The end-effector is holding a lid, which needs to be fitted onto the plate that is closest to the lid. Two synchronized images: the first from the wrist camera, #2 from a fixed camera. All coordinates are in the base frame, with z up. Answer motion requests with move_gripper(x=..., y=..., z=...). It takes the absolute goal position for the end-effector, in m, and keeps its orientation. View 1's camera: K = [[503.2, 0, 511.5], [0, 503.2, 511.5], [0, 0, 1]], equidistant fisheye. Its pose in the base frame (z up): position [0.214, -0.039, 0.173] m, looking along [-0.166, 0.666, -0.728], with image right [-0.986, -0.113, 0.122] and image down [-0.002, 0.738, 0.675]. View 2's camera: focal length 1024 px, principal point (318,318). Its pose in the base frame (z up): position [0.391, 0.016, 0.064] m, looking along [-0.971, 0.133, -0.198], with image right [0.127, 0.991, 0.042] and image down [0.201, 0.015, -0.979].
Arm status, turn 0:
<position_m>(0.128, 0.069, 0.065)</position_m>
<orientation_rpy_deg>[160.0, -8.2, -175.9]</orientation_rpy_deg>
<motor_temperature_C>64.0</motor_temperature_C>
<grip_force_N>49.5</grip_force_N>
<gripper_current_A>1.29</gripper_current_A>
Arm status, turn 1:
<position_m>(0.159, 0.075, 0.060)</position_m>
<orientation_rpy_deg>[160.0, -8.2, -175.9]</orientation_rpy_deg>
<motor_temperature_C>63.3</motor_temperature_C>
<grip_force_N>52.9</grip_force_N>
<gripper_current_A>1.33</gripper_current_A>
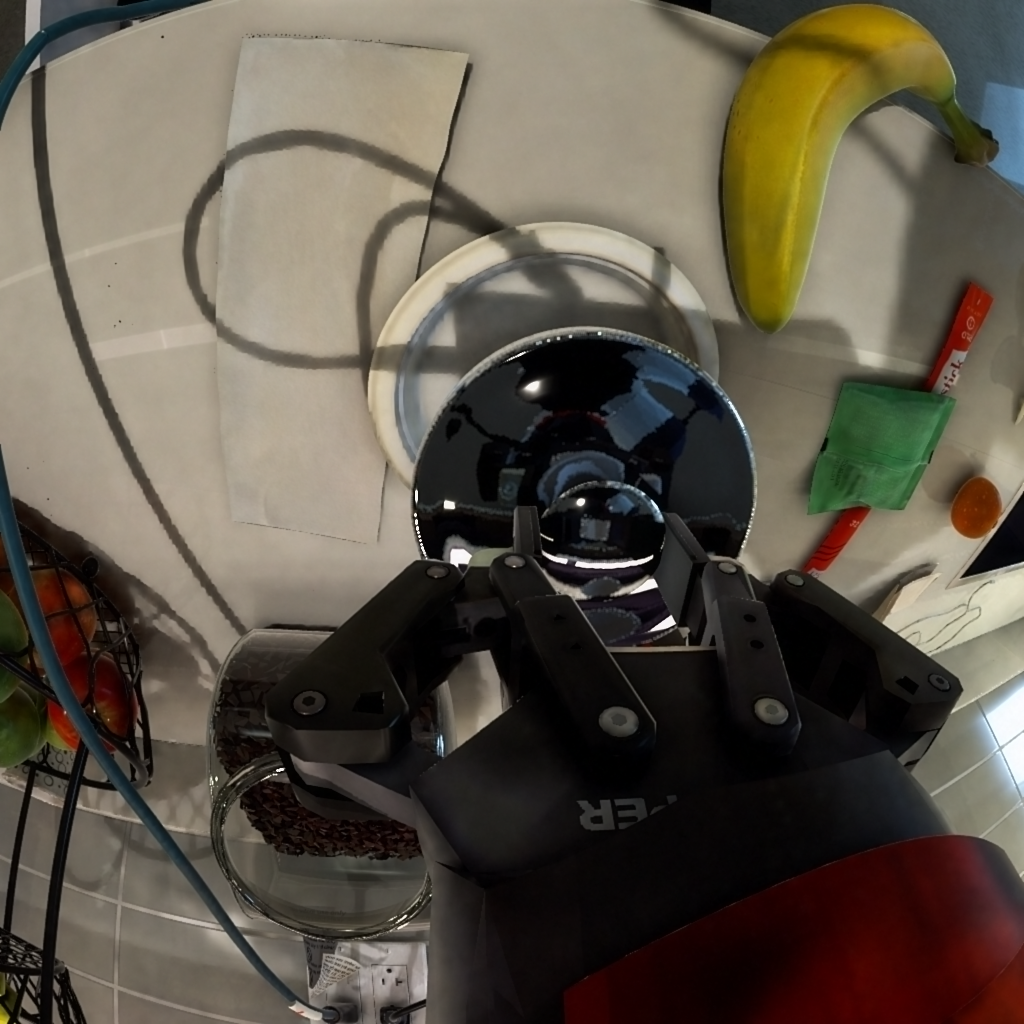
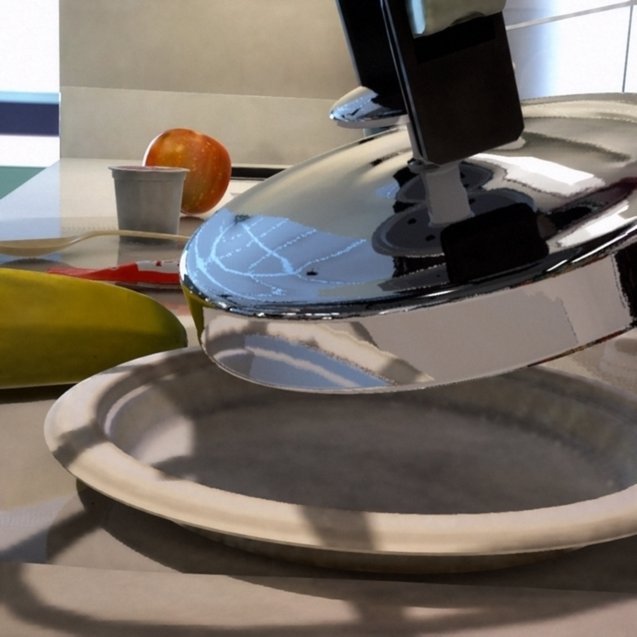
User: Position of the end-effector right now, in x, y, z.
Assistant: (0.159, 0.075, 0.060)
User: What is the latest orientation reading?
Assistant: [160.0, -8.2, -175.9]
